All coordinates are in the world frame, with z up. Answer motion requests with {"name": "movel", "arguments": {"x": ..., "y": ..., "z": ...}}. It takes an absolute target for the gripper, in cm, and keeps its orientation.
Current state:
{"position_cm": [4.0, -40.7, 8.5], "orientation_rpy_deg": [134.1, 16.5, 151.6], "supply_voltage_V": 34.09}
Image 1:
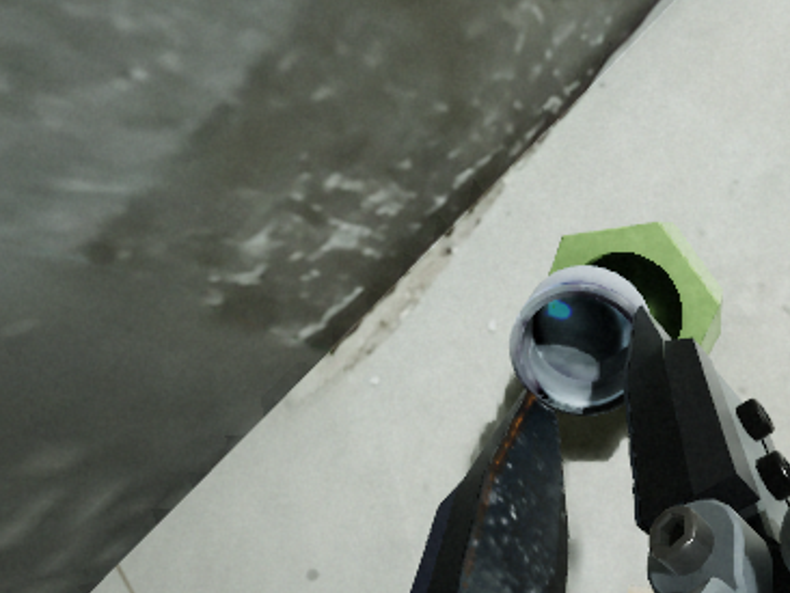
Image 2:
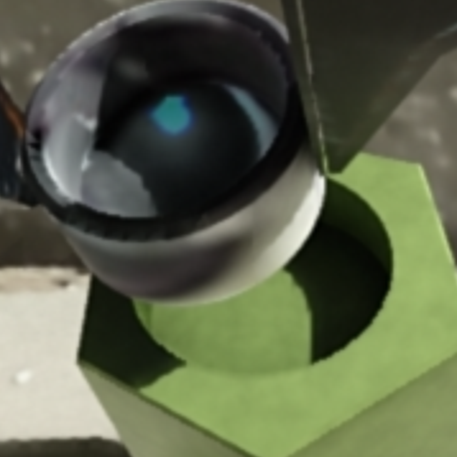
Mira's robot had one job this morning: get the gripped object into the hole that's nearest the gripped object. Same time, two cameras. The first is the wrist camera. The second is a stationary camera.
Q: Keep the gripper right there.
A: {"name": "movel", "arguments": {"x": 4.0, "y": -40.7, "z": 8.5}}
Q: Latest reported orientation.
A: [134.1, 16.5, 151.6]
